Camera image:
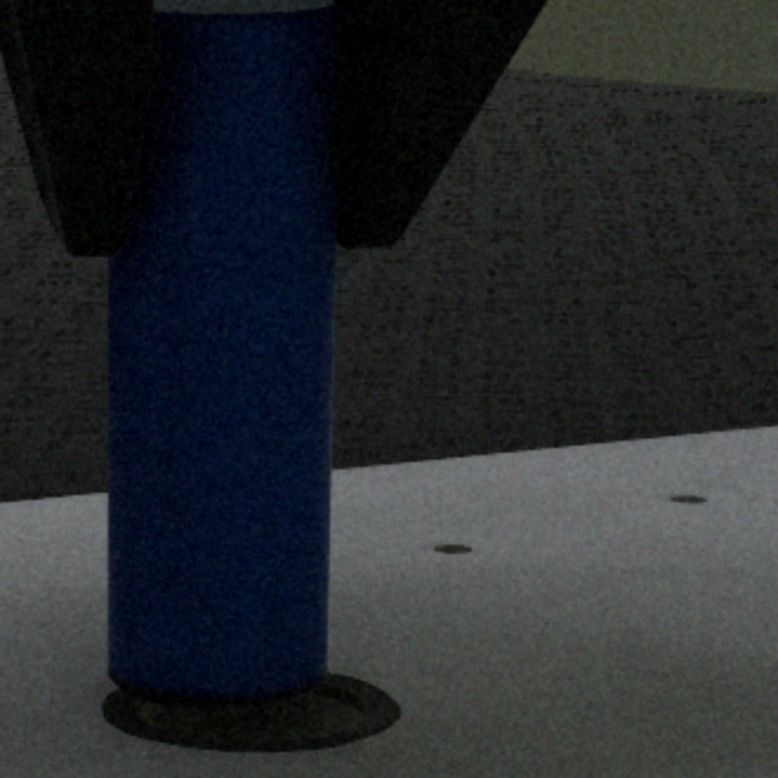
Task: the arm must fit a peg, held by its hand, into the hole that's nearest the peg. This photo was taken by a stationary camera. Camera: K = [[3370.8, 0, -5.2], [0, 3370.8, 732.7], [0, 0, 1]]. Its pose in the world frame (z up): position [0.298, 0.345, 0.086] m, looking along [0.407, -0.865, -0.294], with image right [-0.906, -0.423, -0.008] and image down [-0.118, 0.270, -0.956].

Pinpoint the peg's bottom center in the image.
(216, 678)
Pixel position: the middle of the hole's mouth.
(250, 708)
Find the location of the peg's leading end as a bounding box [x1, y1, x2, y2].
[107, 647, 326, 711]
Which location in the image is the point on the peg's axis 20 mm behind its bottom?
(219, 413)
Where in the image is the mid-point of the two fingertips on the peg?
(206, 237)
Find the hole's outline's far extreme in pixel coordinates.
(250, 675)
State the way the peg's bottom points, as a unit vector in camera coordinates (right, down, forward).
[0.01, 0.95, 0.31]
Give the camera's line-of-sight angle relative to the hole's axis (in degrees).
73
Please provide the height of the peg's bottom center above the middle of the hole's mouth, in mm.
2
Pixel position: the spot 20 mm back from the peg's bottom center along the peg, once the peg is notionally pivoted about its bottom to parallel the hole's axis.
(220, 412)
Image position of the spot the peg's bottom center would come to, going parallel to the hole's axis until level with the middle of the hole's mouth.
(216, 700)
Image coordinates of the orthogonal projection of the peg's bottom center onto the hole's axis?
(250, 685)
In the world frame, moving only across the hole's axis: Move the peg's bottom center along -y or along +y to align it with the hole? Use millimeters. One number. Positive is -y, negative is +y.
-1
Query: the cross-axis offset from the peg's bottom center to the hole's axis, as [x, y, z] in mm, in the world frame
[-3.0, 0.8, 0.0]
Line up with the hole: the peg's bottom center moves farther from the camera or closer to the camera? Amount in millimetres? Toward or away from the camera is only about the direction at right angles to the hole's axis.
2 mm closer
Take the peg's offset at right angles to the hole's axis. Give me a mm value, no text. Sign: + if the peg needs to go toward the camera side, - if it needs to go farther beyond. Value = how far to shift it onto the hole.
2
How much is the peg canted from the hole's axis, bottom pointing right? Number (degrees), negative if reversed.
0
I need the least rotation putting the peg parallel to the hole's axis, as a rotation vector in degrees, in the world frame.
[1, 0, 0]
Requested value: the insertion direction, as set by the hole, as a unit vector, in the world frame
[0.00, 0.00, -1.00]
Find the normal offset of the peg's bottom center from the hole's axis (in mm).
3
